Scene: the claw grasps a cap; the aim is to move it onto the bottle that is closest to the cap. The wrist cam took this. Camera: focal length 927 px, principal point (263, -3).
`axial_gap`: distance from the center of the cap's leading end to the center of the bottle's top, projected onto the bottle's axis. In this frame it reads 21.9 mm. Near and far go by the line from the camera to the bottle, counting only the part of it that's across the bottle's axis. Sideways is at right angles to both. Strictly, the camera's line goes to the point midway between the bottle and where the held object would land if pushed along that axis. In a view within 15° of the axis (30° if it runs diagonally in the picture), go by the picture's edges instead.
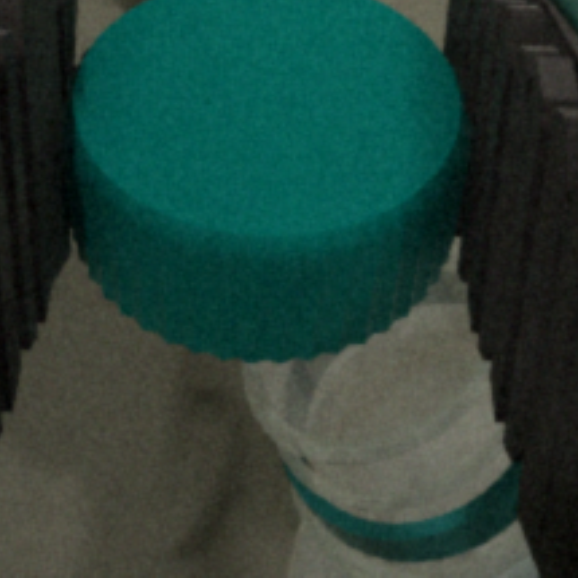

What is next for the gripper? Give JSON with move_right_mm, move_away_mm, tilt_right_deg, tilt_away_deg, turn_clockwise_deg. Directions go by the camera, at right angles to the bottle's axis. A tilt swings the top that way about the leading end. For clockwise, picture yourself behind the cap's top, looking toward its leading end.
{"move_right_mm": 2.0, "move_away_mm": 2.6, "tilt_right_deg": -23, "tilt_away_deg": 15, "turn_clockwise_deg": 0}

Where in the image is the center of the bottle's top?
(367, 320)

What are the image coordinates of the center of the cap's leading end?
(263, 191)

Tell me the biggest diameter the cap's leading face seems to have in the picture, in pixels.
385 px

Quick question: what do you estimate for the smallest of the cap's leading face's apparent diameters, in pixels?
296 px

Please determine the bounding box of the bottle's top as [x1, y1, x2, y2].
[238, 210, 507, 456]

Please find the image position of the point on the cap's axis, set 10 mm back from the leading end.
(266, 103)

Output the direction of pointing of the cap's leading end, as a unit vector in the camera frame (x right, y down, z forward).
[-0.03, 0.81, 0.59]

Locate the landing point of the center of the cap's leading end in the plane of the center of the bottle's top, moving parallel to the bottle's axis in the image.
(361, 349)
